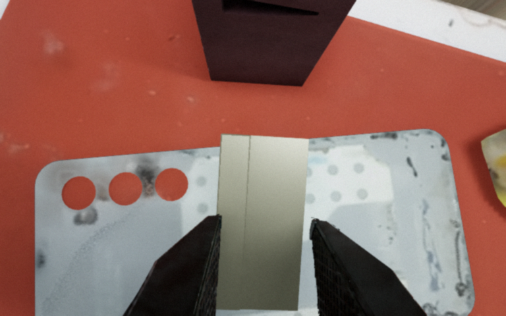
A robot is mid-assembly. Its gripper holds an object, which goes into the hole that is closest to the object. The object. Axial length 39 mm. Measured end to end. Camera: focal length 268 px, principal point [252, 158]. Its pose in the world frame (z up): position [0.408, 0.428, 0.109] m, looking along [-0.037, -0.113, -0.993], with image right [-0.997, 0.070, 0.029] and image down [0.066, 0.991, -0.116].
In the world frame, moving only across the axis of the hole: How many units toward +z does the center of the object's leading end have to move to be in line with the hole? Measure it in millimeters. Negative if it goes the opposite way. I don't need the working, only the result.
-2

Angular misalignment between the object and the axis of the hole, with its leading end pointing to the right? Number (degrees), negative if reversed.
+1

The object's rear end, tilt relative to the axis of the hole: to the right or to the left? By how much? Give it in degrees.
1° left

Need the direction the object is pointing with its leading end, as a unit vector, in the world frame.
[-0.12, -0.98, 0.15]

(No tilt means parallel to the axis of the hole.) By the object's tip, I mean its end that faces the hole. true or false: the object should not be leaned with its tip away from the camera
false

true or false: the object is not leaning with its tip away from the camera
true

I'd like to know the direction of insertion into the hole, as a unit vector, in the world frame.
[-0.11, -0.99, 0.00]

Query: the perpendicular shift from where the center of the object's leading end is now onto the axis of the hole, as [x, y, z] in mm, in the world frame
[-0.1, 0.0, -1.6]

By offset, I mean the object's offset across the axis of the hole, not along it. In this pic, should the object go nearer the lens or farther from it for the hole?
Farther

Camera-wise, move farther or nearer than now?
Farther

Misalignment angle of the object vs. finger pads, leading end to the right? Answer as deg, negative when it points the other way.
+1

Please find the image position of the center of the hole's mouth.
[270, 10]

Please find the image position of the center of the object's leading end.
[265, 136]

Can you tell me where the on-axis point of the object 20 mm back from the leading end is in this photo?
[259, 225]

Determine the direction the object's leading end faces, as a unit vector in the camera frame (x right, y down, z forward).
[0.06, -1.00, -0.03]

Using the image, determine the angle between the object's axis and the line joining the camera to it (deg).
87

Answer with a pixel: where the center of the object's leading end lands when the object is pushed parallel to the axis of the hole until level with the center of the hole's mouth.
[270, 5]

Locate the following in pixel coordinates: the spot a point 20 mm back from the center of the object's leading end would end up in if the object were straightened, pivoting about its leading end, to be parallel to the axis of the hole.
[261, 229]
